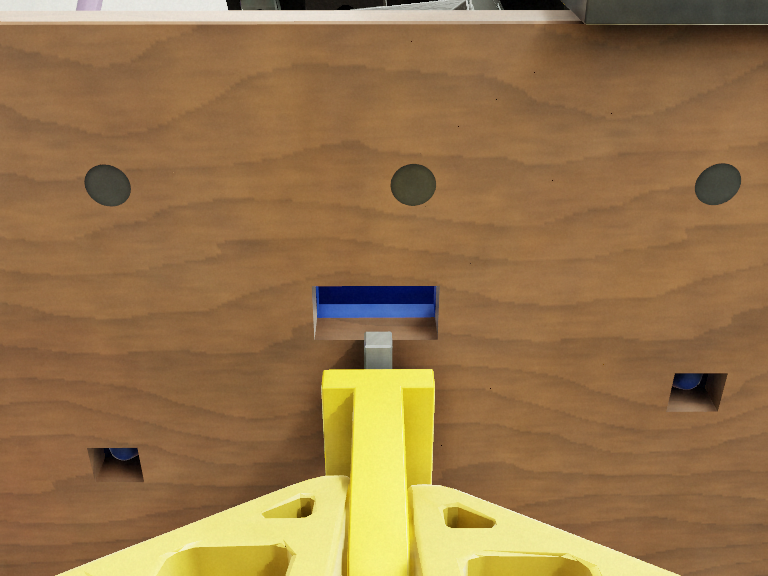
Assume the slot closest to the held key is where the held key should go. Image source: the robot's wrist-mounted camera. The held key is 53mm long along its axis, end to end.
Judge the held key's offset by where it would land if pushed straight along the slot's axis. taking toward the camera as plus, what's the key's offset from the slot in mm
-11 mm
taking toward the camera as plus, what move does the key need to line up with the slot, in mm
+11 mm
